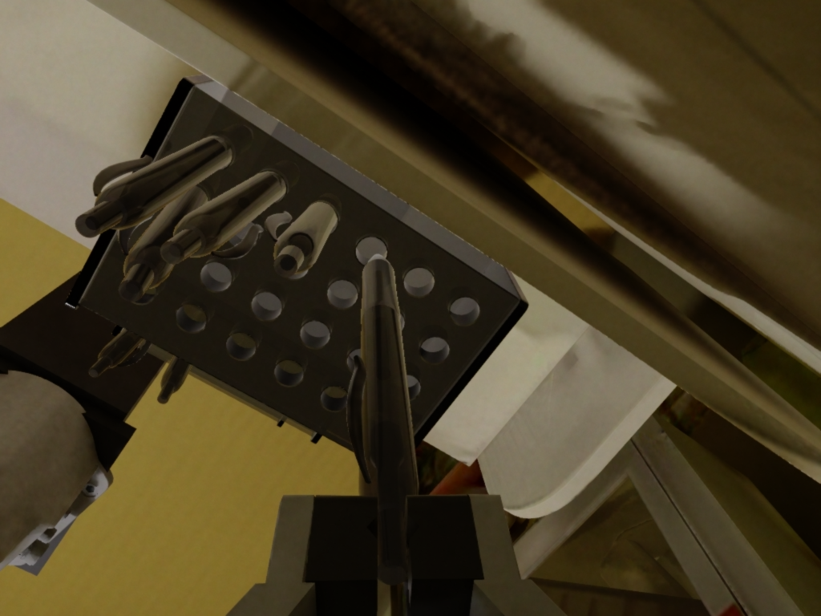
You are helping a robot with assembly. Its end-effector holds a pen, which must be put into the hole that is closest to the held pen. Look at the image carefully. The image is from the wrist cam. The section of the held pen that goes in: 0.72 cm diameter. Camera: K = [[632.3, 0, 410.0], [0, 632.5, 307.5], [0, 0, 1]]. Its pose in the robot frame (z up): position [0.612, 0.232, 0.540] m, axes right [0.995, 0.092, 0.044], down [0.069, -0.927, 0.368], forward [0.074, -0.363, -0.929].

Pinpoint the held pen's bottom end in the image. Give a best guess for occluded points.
(377, 258)
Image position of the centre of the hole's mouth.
(371, 252)
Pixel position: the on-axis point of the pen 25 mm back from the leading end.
(378, 283)
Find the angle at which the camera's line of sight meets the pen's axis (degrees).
19
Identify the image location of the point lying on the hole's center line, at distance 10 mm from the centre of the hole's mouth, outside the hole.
(371, 260)
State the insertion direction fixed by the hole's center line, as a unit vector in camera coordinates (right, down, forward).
[-0.04, -0.37, 0.93]
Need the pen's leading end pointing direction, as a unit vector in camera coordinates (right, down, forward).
[-0.06, -0.39, 0.92]
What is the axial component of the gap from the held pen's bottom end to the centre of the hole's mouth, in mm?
2
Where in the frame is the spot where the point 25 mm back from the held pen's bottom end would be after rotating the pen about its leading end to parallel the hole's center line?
(377, 281)
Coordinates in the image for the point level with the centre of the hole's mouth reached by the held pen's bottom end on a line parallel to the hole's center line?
(377, 256)
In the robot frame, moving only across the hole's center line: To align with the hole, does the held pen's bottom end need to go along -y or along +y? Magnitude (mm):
1 mm +y
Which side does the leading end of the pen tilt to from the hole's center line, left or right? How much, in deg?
1 deg left
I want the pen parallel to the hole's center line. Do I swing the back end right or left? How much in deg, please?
1 deg left
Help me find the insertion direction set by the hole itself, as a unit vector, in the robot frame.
[0.00, 0.00, -1.00]
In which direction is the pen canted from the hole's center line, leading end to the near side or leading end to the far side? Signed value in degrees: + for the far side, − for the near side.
-1
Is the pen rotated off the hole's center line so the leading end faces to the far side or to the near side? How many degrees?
1 deg to the near side
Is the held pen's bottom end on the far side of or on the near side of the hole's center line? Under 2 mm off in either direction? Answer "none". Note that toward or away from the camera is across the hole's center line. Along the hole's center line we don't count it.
none
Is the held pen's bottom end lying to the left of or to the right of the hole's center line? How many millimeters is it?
2 mm right
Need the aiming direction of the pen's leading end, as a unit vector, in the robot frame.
[-0.02, 0.02, -1.00]
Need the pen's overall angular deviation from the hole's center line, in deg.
2
